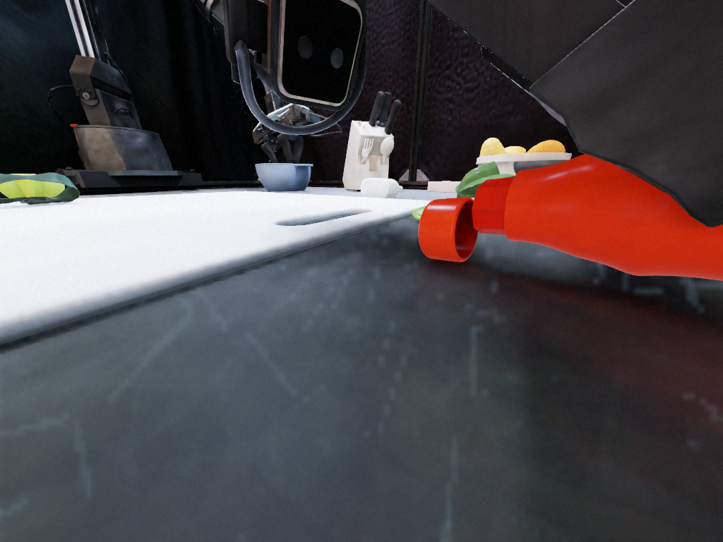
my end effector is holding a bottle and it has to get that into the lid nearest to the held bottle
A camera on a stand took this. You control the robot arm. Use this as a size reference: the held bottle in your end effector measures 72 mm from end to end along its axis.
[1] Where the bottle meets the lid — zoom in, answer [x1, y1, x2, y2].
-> [340, 10, 670, 340]
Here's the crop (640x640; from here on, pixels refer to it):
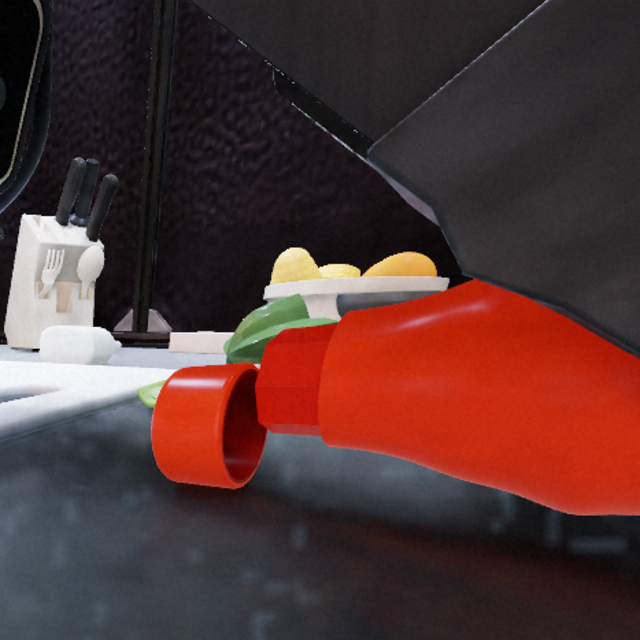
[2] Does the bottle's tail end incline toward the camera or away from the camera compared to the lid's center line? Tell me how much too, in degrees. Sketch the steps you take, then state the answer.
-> If it were straight, the bottle would be seen about 72° from end-on
It's seen about 68° from end-on
Its tail end leans 72 - 68 = 4° toward the camera, so its leading end points away from the camera
So: Toward, 4°
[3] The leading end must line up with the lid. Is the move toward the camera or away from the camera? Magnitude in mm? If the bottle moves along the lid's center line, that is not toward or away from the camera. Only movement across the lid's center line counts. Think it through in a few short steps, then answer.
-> Leading end at (277, 382), lid at (246, 427)
Gap along the axis ≈ 3.0 mm
Pushed straight in, it lands at (258, 383)
Its miss has a component of 7.1 px away from the camera
Scale that way ≈ 2.39 px/mm
Offset = 7.1 / 2.39 = 3.0 mm
So: Toward, 3.0 mm
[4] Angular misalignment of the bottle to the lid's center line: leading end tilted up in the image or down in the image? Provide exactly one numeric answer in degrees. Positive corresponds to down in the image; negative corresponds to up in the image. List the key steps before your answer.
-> Leading end at (277, 382)
30 mm back along its center line: (564, 377)
If it were straight, that would be at (566, 371)
The difference has a component of 7.6 px down in the image
At about 9.68 px/mm, that's 7.6 / 9.68 = 0.8 mm
Its tail end leans asin(0.8 / 30) = 2° that way, so its leading end points up in the image
So: -2
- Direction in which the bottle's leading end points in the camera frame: [-0.65, -0.19, 0.73]
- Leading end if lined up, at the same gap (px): (266, 428)
